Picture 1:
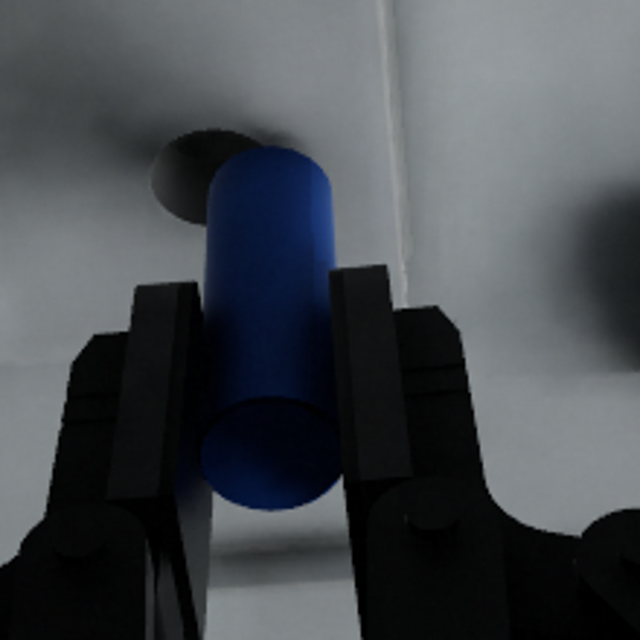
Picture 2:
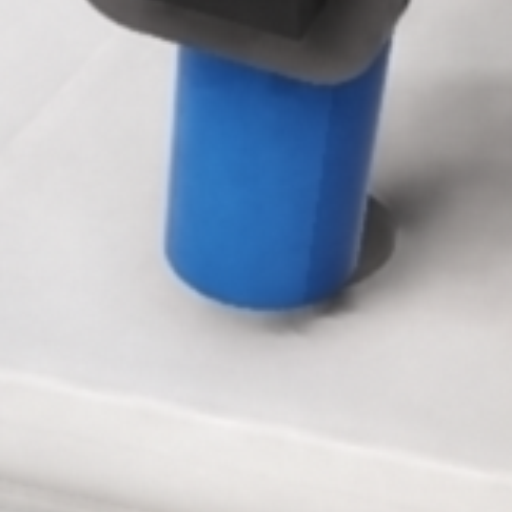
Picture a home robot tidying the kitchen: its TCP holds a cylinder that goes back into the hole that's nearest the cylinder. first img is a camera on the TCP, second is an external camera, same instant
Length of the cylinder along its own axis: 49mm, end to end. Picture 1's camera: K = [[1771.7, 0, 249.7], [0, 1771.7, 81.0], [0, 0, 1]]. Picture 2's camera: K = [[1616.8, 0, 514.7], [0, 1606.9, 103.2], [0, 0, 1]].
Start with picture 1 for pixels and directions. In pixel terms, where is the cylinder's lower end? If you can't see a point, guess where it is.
(270, 196)
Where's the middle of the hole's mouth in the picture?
(214, 179)
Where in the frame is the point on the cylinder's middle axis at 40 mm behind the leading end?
(271, 400)
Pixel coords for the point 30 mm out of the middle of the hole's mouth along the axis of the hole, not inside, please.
(211, 348)
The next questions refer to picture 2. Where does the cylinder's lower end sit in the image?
(261, 249)
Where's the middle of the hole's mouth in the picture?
(301, 233)
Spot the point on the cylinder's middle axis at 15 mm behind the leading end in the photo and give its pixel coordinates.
(278, 105)
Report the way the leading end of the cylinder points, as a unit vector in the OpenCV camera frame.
[-0.18, 0.81, 0.56]
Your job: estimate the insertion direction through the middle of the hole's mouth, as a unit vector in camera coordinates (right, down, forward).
[-0.04, 0.85, 0.53]
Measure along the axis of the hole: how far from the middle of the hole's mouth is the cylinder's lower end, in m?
0.0034 m
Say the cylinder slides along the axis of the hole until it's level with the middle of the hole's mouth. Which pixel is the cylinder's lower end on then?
(262, 281)
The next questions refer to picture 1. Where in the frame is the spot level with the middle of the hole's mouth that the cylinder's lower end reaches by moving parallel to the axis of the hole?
(270, 179)
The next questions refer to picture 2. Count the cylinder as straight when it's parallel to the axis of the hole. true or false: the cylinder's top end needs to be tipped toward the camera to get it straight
false
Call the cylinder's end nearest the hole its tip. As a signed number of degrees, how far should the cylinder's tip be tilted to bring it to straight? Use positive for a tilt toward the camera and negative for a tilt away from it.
+3°
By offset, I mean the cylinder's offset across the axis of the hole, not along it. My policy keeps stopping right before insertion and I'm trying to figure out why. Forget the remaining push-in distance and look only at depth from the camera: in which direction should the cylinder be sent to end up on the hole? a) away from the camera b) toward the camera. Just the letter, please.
a
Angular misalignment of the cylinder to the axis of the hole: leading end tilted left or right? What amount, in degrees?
left, 7°
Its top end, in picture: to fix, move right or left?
left
